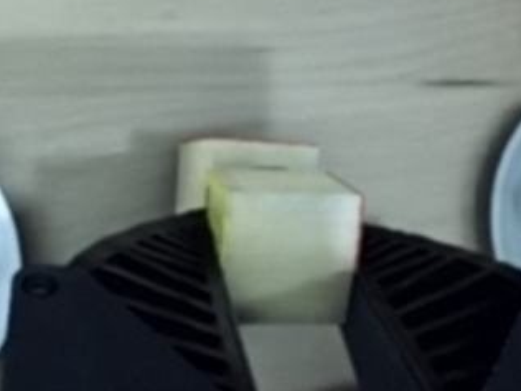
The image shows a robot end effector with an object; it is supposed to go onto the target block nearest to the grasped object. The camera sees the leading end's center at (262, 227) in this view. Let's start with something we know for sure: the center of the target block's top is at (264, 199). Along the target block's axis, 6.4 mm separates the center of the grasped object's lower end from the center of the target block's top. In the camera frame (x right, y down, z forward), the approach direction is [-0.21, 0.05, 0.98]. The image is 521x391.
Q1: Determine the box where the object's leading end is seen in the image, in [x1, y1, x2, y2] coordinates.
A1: [197, 167, 326, 284]
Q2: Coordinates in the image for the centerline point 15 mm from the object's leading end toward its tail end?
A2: (276, 243)
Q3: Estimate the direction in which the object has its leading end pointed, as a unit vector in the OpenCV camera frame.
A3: [-0.03, -0.14, 0.99]
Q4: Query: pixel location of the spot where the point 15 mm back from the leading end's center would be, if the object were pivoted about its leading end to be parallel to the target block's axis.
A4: (287, 231)
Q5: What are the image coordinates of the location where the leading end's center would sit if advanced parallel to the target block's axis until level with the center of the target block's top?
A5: (252, 226)
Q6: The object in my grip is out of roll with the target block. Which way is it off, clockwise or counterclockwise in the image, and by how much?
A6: Counterclockwise, by 2°.
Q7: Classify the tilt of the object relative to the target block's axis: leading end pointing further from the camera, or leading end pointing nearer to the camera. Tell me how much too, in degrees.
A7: 9 degrees further
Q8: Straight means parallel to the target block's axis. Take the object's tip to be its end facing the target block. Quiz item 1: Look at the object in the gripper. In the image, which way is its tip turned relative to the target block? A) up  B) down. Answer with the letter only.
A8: A
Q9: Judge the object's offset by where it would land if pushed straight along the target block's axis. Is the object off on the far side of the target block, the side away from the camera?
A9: No
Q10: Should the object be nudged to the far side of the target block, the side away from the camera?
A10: Yes
